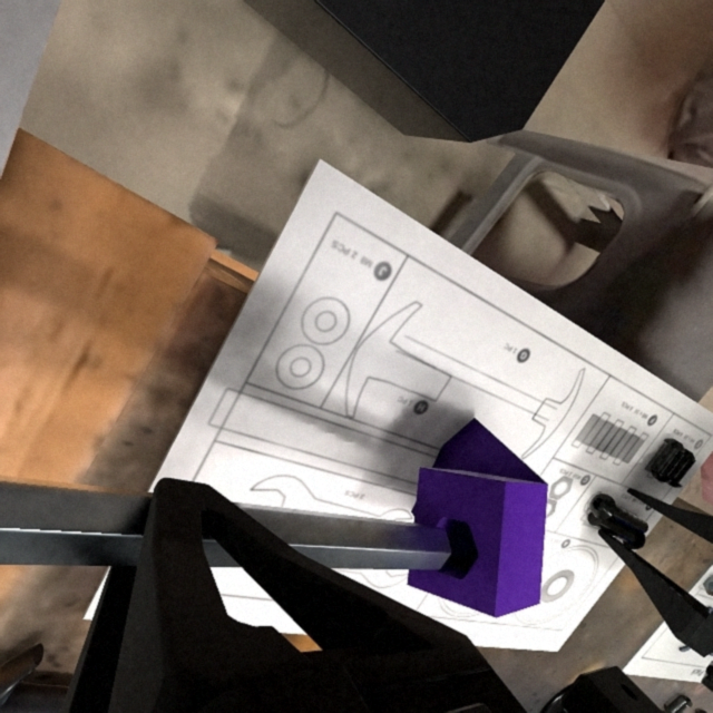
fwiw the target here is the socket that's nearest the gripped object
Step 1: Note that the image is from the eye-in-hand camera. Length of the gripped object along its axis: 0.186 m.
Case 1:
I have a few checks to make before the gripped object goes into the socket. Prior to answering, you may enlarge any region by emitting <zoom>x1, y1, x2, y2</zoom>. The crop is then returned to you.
<zoom>320, 440, 560, 680</zoom>
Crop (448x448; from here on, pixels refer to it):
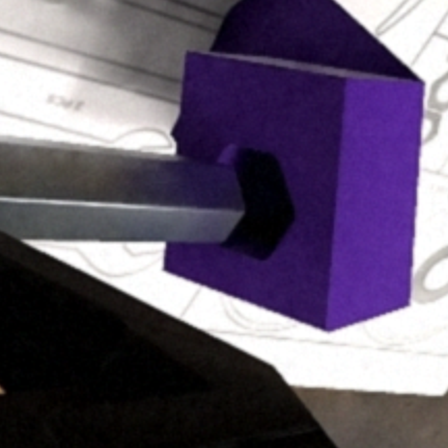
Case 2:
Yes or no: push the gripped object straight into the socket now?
No. Swing the gripped object's back end 5° toward the bottom of the picture, pivoting on its leading end. Shift the gripped object 6.7 mm nearer to the camera. Then slide it straight in.
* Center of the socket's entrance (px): (246, 201)
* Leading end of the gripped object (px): (211, 199)
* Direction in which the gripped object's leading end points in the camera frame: [0.67, 0.29, 0.68]
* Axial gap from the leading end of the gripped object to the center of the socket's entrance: 3.5 mm
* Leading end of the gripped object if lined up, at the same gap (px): (237, 202)
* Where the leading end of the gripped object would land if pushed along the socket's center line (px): (220, 198)
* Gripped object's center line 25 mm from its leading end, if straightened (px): (141, 207)
